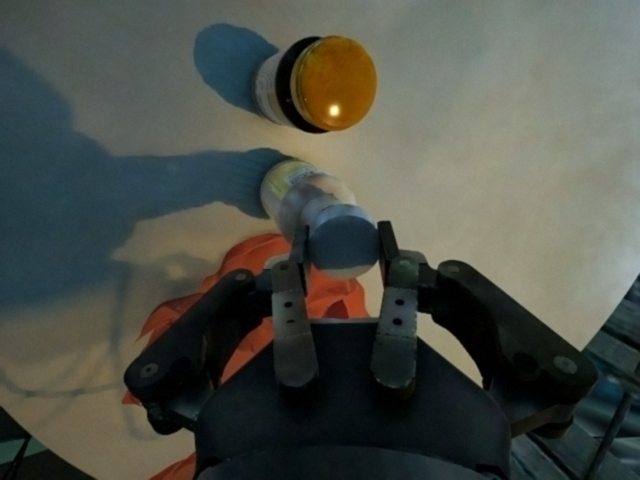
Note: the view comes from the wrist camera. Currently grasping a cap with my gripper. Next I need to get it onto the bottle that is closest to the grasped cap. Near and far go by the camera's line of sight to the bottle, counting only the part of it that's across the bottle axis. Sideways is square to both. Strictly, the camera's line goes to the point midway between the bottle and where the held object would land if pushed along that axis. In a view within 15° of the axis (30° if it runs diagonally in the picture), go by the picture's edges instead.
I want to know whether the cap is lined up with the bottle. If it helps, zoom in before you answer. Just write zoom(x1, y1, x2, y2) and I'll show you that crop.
zoom(270, 180, 400, 310)
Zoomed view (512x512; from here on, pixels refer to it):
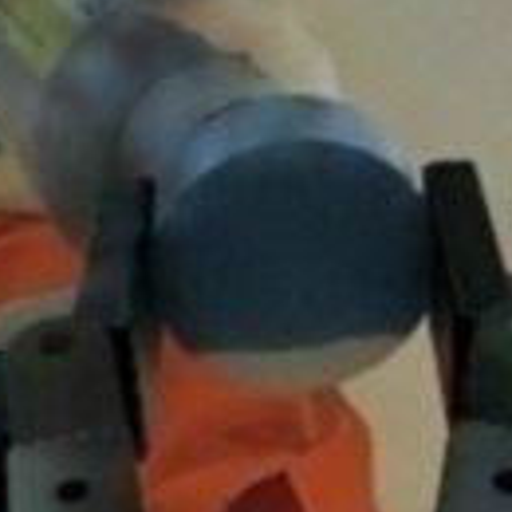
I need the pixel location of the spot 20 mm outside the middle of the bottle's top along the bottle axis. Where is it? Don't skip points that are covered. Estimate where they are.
[311, 242]
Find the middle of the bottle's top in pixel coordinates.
[255, 193]
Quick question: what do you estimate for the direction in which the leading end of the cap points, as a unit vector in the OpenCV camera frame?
[-0.04, -0.47, 0.88]
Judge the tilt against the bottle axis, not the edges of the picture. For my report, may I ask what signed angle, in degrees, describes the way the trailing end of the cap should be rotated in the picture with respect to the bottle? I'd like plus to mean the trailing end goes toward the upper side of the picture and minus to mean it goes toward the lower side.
+16.1°
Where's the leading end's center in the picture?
[284, 220]
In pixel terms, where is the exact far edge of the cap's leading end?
[370, 303]
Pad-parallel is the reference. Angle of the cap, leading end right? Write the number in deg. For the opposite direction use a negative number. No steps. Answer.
-5.8
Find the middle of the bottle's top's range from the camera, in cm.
19.1 cm
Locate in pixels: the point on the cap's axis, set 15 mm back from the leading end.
[296, 271]
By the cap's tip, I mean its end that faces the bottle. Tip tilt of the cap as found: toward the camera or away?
As found, the tip is tilted 10.4° away from the camera.
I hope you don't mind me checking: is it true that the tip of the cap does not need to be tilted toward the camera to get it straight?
No
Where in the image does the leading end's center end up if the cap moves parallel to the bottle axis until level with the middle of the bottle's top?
[254, 194]
